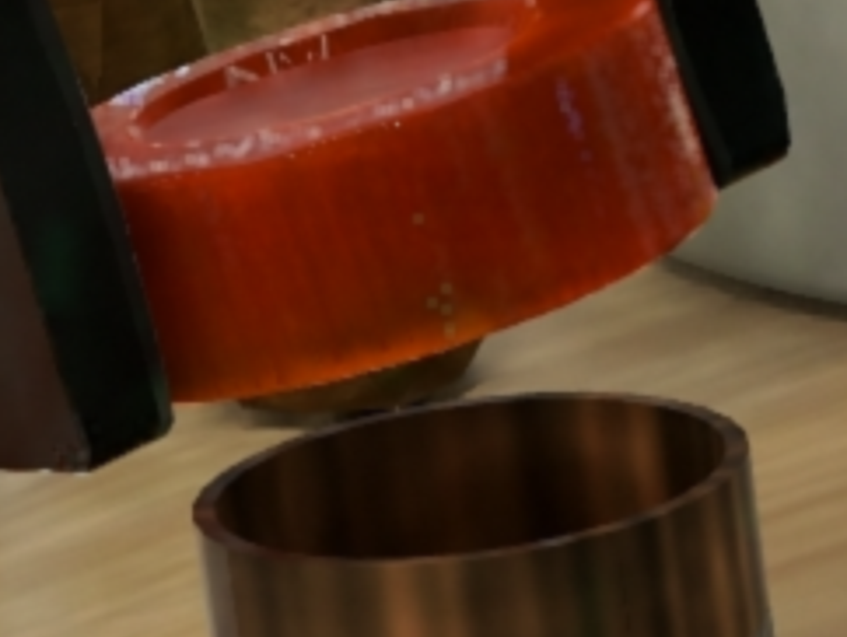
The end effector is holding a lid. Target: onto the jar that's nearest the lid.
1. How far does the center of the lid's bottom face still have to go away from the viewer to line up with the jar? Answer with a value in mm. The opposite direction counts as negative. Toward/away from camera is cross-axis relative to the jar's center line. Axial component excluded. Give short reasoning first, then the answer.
Bottom at (397, 289), jar at (469, 476)
Gap along the axis ≈ 12.1 mm
Pushed straight on, it lands at (421, 463)
Its miss has a component of 18.6 px away from the viewer
Scale that way ≈ 4.29 px/mm
Offset = 18.6 / 4.29 = 4.3 mm
=> -4.3

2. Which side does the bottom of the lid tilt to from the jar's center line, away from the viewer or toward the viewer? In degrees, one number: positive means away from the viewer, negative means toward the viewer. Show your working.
If it were straight, the lid would be seen about 75° from end-on
It's seen about 78° from end-on
Its top leans 78 - 75 = 3° away from the viewer, so its bottom points toward the viewer
=> -3

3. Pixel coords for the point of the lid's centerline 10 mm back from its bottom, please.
(354, 147)

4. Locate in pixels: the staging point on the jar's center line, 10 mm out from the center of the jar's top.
(449, 330)

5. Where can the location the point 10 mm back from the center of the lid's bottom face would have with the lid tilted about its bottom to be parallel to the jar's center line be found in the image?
(376, 144)
